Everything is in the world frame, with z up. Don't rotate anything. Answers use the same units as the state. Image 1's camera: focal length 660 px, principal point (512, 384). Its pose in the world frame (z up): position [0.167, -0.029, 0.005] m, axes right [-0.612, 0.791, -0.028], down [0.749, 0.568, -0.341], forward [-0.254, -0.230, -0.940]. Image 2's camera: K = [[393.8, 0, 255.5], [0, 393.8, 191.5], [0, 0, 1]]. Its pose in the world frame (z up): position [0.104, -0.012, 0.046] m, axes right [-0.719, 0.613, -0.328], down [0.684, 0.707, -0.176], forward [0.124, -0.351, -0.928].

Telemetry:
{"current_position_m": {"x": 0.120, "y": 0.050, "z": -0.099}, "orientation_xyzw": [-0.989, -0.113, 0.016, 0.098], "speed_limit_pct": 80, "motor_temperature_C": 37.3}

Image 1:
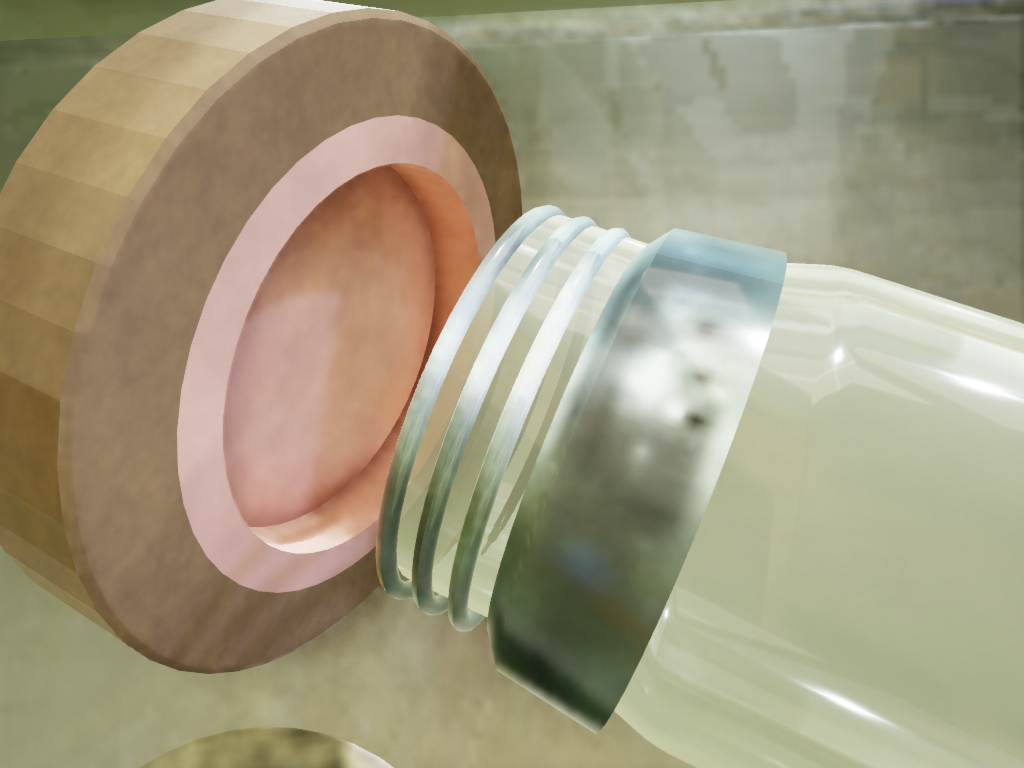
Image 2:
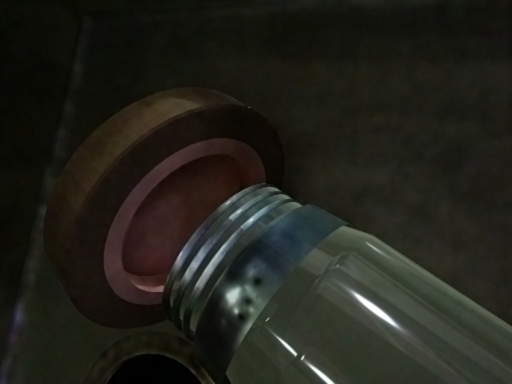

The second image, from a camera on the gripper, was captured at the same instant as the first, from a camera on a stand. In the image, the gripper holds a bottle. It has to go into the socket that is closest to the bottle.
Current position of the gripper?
{"x": 0.120, "y": 0.050, "z": -0.099}

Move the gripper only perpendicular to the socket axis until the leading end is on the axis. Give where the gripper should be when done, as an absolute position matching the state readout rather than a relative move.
{"x": 0.120, "y": 0.050, "z": -0.099}
